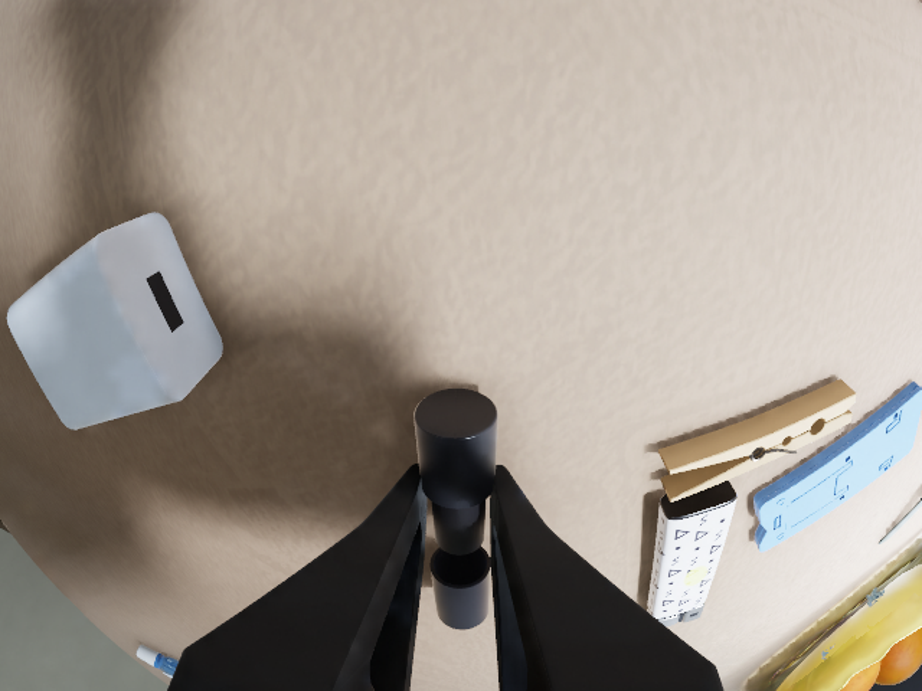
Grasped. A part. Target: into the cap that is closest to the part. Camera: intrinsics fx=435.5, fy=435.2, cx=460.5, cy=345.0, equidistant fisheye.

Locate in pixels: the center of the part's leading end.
(459, 535)

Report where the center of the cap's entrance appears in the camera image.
(460, 563)

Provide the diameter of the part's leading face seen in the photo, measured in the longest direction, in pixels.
50 px

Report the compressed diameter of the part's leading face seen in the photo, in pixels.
39 px

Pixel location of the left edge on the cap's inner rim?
(433, 564)

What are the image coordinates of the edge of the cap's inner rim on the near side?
(461, 585)

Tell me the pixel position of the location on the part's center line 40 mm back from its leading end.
(456, 423)

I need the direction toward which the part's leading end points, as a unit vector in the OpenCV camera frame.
[0.02, 0.87, 0.48]

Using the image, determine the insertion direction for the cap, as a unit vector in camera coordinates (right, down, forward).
[0.03, 0.89, 0.46]

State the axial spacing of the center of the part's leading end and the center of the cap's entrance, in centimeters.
1.19 cm

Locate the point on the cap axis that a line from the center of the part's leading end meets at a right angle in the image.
(459, 539)

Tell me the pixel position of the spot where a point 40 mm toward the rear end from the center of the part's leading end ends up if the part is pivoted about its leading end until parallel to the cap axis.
(454, 421)

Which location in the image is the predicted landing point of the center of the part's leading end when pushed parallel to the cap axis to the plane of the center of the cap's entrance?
(460, 558)

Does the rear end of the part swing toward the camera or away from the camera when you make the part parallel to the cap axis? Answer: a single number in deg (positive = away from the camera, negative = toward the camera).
1.4

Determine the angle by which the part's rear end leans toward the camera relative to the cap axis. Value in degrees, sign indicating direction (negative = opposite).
1.4

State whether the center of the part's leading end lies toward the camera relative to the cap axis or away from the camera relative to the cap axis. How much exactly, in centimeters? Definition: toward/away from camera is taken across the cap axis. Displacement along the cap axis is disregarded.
away, 0.15 cm

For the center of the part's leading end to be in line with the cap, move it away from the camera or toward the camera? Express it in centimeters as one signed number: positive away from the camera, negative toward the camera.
-0.15
